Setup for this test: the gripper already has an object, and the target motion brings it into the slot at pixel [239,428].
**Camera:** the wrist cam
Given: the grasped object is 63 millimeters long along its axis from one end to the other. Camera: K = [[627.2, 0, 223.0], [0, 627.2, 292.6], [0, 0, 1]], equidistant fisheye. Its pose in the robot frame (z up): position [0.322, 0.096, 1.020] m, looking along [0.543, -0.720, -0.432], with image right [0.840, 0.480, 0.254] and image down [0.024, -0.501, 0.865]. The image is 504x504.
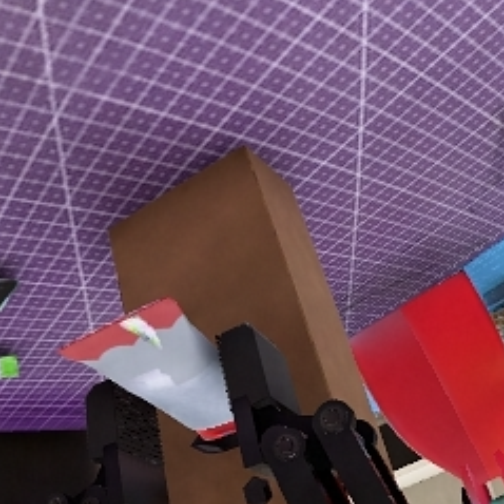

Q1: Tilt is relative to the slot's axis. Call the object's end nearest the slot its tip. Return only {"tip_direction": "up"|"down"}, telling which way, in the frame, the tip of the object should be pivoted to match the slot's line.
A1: {"tip_direction": "up"}

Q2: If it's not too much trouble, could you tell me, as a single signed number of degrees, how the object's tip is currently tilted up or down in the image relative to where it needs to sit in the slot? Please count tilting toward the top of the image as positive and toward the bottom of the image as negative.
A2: -13.5°

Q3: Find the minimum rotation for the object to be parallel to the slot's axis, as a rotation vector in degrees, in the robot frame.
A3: [6, 11, 6]

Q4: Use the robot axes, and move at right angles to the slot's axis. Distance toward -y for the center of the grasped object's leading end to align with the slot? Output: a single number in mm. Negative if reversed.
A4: 6.5

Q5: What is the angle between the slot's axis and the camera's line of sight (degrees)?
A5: 30.2°

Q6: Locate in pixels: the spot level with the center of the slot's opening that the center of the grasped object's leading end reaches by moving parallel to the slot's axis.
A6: (263,426)

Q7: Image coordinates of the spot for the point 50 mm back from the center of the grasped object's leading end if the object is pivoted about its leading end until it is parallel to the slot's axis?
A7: (131,404)

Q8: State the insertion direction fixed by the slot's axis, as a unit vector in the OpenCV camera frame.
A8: [0.52, 0.25, 0.82]

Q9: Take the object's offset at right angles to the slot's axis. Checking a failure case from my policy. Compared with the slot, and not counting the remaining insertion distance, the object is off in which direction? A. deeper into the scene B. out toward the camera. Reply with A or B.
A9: B

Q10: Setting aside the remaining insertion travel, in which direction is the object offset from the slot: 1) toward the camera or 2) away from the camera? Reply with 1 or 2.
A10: 1

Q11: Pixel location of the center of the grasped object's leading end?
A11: (250,424)

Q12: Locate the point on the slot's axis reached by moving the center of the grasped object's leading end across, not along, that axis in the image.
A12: (226,426)

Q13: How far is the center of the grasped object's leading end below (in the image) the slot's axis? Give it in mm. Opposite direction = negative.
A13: -1.4

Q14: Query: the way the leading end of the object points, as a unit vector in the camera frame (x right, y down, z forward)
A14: [0.47, 0.47, 0.75]

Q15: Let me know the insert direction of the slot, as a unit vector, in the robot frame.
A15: [0.89, -0.47, 0.00]

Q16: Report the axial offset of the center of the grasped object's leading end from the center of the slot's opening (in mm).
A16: 7.5 mm
